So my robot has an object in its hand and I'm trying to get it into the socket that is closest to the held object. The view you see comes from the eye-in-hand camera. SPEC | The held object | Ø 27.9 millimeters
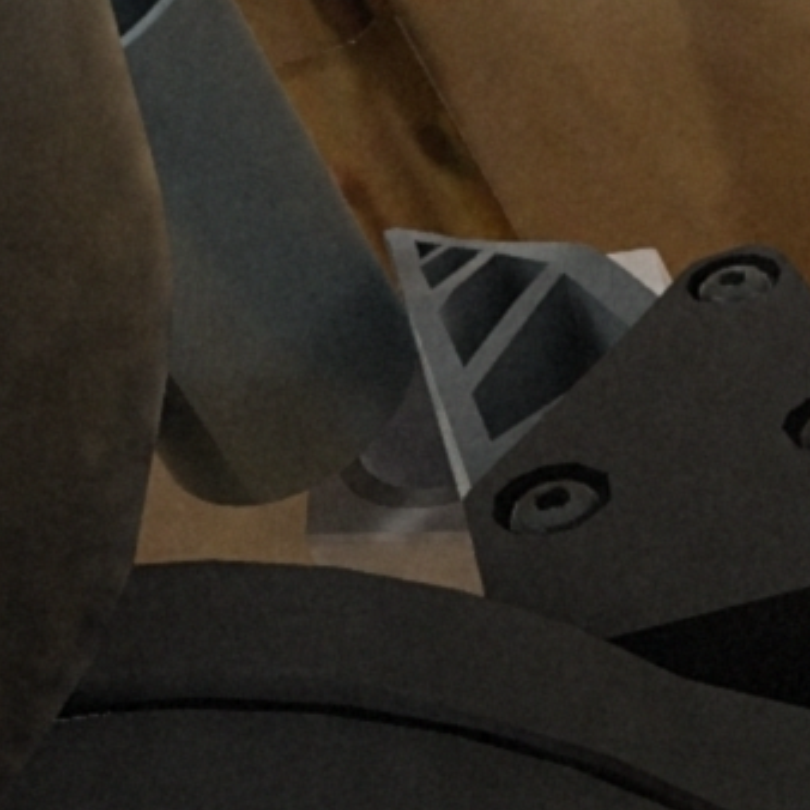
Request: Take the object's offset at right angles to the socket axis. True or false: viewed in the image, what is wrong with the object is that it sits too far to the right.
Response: False
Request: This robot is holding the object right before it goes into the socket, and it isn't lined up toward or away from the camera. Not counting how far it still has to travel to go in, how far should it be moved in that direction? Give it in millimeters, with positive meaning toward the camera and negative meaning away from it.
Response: -1.1 mm
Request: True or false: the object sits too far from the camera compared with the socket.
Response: False
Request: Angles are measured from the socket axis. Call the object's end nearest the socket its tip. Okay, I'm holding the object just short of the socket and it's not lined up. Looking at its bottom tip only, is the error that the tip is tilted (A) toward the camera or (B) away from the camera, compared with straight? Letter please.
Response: B
